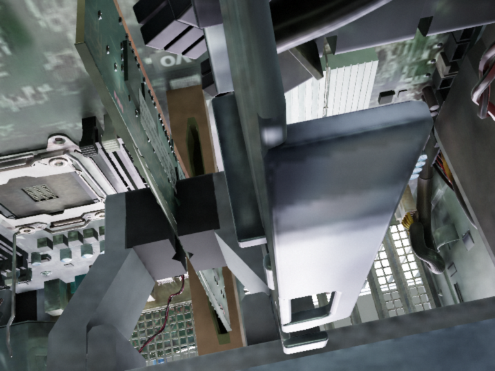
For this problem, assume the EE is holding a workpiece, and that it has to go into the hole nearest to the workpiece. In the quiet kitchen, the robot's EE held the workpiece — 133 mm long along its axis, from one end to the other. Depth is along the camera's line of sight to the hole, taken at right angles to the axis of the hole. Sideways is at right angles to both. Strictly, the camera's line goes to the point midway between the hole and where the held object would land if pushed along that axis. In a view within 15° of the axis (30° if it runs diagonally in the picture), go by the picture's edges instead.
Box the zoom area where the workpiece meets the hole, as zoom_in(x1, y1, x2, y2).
zoom_in(50, 91, 330, 371)
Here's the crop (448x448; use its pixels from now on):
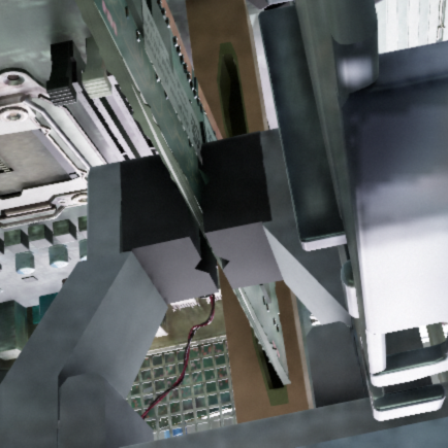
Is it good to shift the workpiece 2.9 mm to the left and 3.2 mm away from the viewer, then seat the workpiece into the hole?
No. Tilt the workpiece's tail end 8 degrees toward the viewer, pivoting on its leading end. Then make that move, and push it straight in.
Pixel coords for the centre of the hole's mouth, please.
[262, 317]
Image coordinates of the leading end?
[277, 319]
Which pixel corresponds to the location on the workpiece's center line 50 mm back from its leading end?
[230, 216]
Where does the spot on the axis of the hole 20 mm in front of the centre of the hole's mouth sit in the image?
[250, 294]
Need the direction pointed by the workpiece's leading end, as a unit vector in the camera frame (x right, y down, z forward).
[0.13, 0.53, 0.84]
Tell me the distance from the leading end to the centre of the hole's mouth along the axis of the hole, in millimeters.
4.5 mm
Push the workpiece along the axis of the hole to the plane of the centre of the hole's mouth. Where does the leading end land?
[280, 324]
